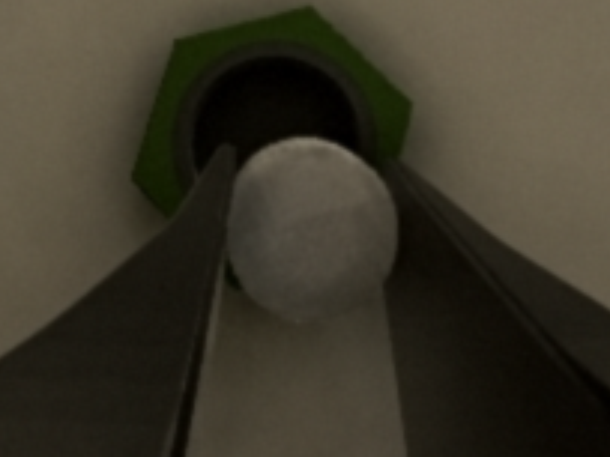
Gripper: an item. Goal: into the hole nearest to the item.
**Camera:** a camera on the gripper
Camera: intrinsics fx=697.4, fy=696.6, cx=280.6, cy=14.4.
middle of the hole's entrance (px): [274, 139]
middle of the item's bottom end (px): [304, 217]
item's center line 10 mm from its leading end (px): [310, 229]
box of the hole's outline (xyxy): [188, 55, 360, 230]
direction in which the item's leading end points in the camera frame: [-0.07, 0.09, 0.99]
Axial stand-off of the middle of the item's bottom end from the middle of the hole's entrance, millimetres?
Can't tell exactly from nearly end-on: probably 0 to 12 mm. A side view would settle it.
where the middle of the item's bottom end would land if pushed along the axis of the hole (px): [301, 217]
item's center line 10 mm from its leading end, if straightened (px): [307, 217]
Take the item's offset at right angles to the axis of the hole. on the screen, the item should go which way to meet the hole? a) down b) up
b
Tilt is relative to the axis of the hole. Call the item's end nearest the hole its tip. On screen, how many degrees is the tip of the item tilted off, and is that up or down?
11°, up
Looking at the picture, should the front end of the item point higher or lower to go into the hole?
lower
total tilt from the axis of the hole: 11°
